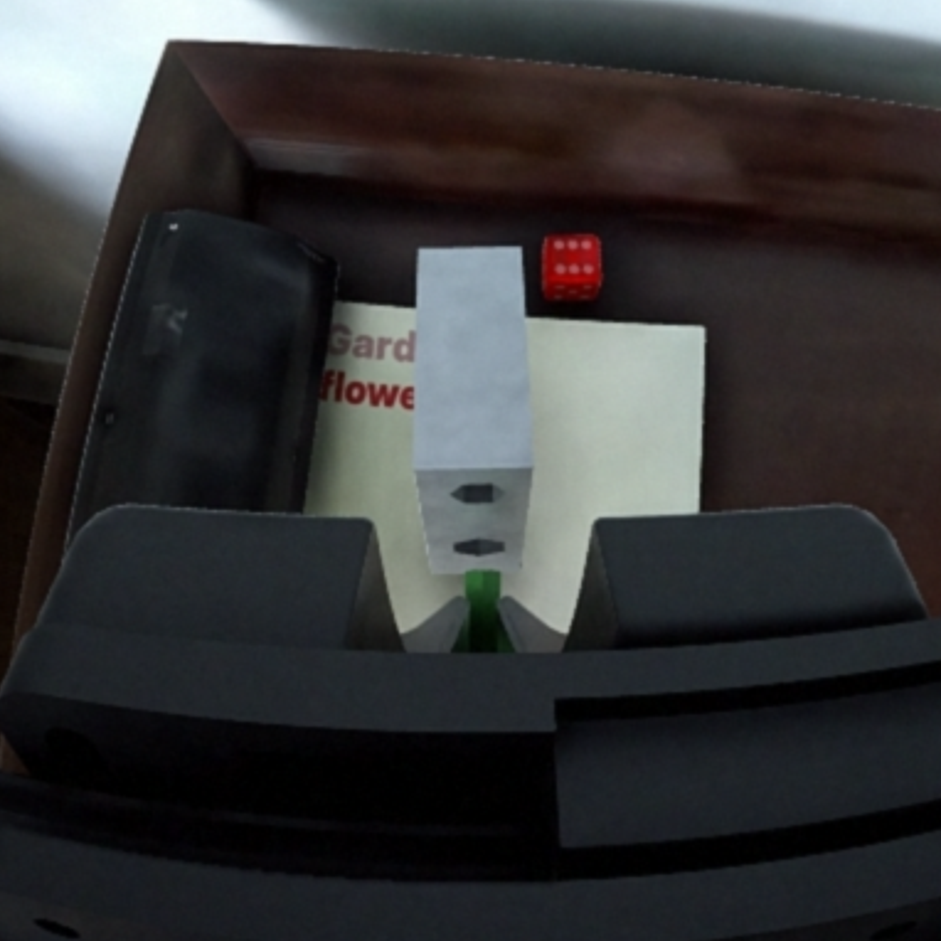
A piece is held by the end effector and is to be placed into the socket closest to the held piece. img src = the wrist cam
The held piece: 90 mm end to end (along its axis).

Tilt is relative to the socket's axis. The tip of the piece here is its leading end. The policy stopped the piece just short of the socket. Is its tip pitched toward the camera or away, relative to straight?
Its tip is pitched toward the camera.

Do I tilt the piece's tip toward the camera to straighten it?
No.

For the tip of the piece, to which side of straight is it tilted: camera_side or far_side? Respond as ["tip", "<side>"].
["tip", "camera_side"]

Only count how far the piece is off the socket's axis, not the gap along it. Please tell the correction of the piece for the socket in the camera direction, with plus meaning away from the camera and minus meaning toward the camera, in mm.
+4.6 mm

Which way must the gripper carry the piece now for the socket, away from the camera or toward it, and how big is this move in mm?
Away from the camera, 4.6 mm.
